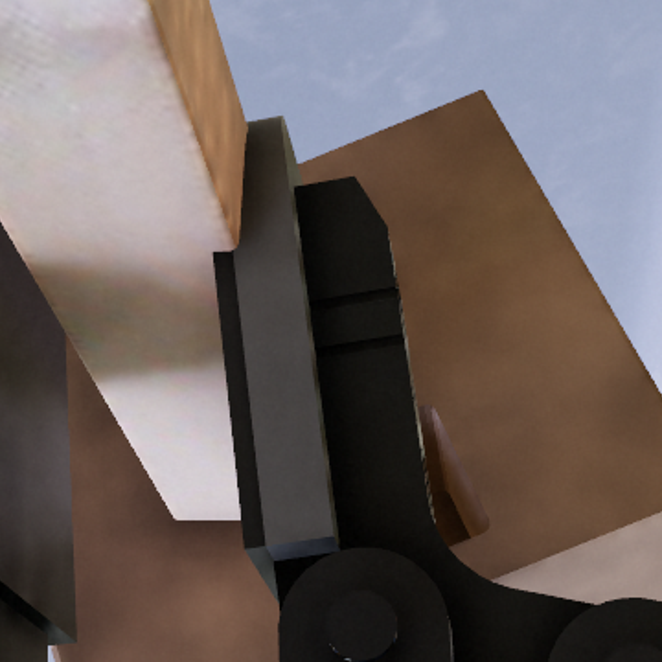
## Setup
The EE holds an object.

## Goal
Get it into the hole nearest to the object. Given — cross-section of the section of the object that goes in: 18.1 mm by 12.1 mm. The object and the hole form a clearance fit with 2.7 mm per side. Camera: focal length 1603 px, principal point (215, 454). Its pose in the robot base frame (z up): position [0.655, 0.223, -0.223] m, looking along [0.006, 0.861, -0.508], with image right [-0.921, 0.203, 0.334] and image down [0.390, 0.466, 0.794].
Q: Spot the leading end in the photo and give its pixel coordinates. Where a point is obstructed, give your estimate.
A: (257, 472)
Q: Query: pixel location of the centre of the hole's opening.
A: (363, 503)
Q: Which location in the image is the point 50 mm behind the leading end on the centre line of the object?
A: (154, 227)
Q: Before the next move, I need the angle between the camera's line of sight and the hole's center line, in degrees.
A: 27°
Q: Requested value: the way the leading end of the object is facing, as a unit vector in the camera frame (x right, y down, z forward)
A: [0.20, 0.42, 0.89]
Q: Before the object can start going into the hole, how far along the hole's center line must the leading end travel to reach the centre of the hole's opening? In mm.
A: 3 mm
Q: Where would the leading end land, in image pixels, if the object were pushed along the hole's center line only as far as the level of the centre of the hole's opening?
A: (262, 486)
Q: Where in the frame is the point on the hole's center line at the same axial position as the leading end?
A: (359, 489)
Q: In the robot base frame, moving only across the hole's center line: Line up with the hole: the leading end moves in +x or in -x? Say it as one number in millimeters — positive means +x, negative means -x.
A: -10
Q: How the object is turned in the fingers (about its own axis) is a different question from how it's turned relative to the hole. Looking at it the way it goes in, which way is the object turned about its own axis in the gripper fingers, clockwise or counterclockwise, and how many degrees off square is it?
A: 8° clockwise
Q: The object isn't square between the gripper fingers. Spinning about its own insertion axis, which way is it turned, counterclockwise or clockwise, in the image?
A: clockwise
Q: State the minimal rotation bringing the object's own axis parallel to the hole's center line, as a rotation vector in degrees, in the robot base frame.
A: [3, 0, -1]
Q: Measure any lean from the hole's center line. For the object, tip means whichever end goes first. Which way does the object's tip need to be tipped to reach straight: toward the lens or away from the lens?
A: Toward the lens, by 3°.
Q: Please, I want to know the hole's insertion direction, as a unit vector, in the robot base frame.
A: [0.00, 1.00, 0.00]
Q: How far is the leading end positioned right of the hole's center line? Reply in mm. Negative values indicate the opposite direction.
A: -10
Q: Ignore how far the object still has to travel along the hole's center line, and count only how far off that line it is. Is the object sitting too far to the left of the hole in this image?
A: Yes
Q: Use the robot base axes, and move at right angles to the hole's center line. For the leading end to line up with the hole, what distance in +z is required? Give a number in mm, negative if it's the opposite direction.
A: 7
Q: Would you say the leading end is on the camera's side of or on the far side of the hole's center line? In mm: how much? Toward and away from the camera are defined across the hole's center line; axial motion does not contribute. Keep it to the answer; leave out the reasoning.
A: far side, 6 mm
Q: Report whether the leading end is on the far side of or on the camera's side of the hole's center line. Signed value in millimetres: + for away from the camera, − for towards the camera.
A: 6
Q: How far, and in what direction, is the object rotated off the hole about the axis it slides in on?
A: 24 degrees clockwise
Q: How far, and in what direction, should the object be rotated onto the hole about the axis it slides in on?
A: 24 degrees counterclockwise
